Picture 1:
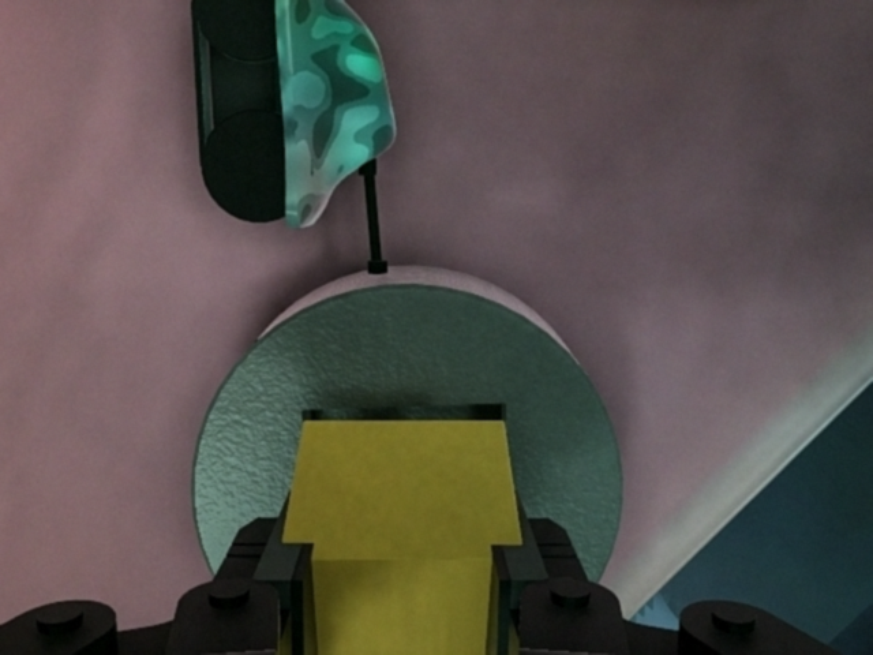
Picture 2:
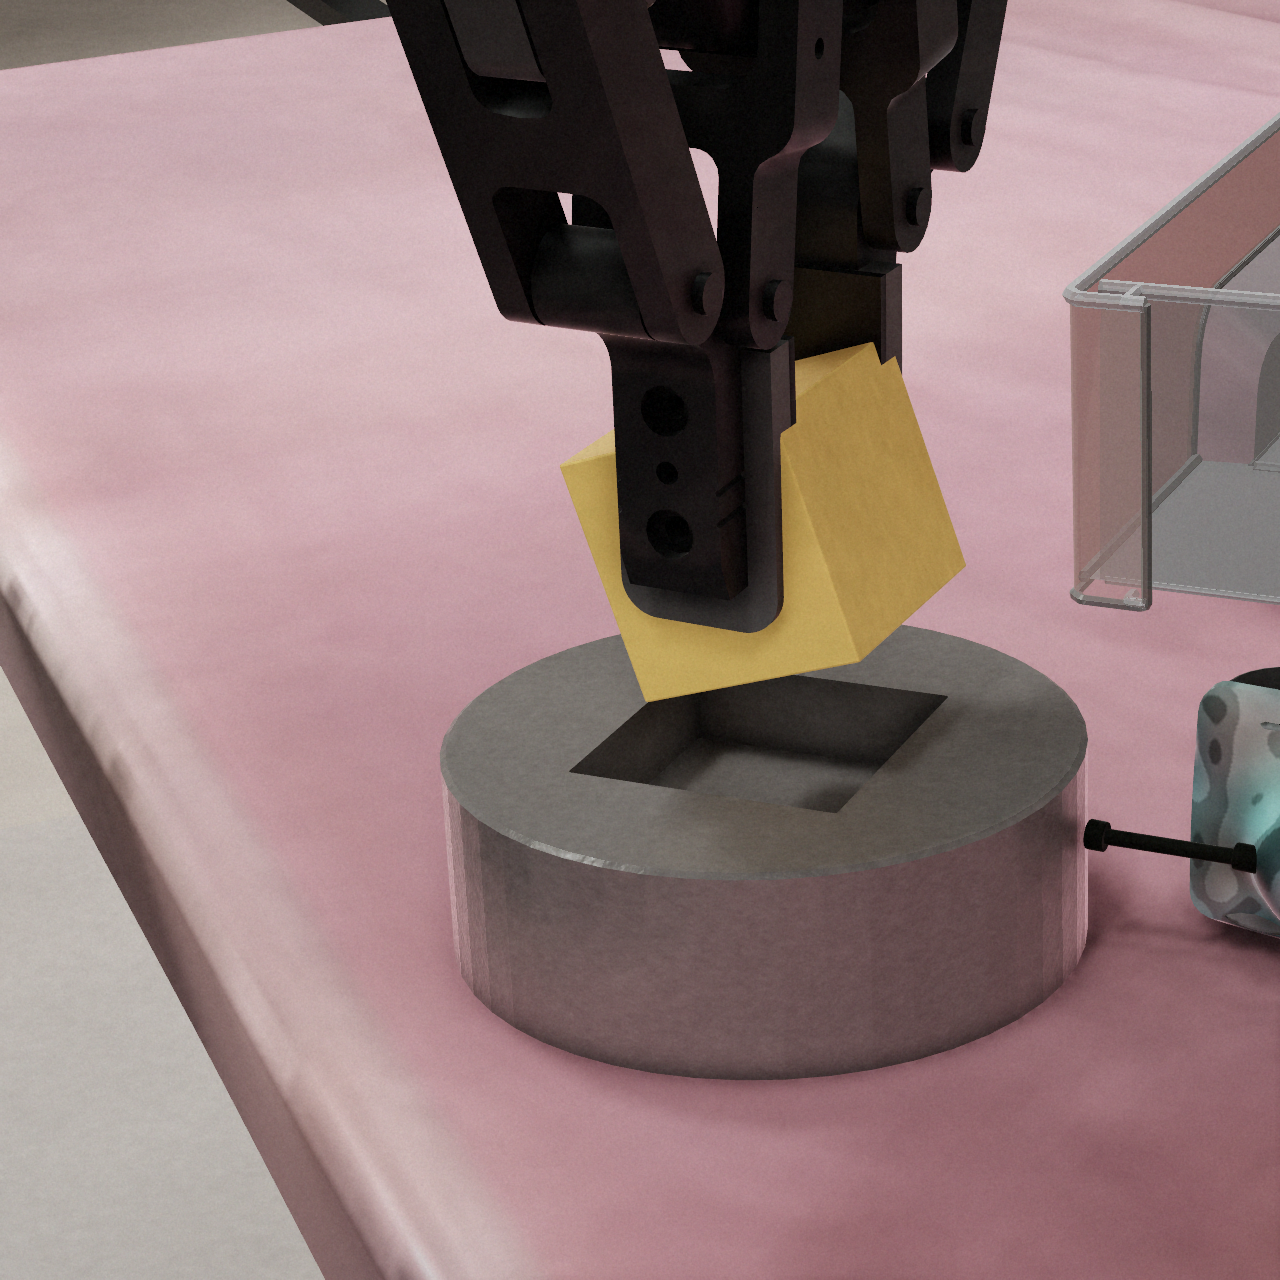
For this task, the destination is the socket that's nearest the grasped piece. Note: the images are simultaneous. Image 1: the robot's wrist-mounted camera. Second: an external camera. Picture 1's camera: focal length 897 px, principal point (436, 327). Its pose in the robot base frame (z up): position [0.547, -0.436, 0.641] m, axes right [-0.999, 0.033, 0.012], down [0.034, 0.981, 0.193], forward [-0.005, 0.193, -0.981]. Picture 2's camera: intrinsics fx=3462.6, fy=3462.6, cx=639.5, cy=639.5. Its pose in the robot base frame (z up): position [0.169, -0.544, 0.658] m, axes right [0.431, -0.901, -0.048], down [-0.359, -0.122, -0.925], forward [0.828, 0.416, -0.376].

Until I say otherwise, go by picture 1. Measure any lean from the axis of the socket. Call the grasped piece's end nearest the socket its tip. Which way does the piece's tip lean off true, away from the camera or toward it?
Toward
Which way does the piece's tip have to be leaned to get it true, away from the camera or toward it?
Away
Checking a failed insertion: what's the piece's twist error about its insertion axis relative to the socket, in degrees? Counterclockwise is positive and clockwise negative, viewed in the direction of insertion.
-2°
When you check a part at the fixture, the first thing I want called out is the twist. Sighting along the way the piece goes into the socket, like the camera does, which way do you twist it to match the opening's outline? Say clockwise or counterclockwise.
counterclockwise
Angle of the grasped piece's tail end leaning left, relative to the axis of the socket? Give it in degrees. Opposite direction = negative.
-2
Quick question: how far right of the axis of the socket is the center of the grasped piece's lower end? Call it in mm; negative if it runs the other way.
-0.7
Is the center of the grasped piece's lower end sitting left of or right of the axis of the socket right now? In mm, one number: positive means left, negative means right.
+0.7
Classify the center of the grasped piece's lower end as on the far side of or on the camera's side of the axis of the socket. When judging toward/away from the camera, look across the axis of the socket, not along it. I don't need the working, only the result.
Camera's side
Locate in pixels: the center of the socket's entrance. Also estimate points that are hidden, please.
(407, 498)
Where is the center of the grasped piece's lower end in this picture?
(404, 493)
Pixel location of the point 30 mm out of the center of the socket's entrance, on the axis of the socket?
(404, 567)
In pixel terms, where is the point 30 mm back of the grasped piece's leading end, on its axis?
(402, 623)
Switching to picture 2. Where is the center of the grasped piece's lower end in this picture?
(808, 633)
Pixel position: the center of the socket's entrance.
(762, 733)
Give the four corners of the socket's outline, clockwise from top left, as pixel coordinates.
(567, 772), (695, 661), (949, 696), (836, 813)
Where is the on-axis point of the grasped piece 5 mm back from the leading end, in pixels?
(795, 598)
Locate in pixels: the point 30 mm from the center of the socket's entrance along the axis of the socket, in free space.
(754, 521)
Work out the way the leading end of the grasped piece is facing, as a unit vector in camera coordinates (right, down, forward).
[0.33, 0.92, 0.22]
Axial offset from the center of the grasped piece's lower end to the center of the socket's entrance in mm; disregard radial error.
15.2 mm
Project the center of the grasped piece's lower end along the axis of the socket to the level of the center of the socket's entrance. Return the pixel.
(811, 740)
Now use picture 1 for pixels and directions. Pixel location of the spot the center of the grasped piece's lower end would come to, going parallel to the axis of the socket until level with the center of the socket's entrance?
(406, 464)
